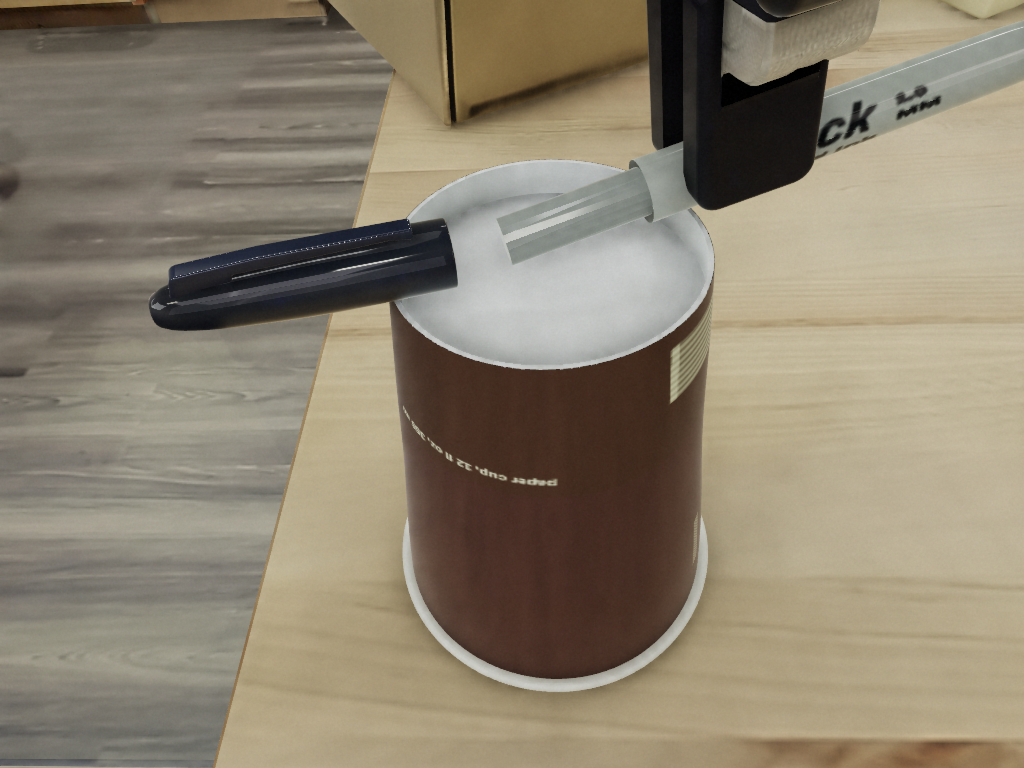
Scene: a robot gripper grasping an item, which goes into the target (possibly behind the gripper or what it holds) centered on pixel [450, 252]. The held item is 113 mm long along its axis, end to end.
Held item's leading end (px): [504, 242]
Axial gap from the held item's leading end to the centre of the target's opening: 10 mm

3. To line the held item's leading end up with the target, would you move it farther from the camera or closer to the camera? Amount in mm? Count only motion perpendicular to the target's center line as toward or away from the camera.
Can't tell exactly from this view: somewhere between 8 mm closer and 2 mm farther. I'd look again from closer, or from another side.
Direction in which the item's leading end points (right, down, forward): [-0.94, 0.35, 0.00]
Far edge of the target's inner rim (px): [448, 253]

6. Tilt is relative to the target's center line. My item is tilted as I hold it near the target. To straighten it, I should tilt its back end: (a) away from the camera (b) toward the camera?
a

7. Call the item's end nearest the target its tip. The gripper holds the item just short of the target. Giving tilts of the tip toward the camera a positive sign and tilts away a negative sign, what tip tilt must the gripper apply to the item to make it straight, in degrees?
+6°

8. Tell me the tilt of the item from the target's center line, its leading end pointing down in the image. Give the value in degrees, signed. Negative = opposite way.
9
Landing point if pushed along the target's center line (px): [449, 253]
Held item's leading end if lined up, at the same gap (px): [507, 241]
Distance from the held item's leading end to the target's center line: 4 mm
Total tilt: 11°
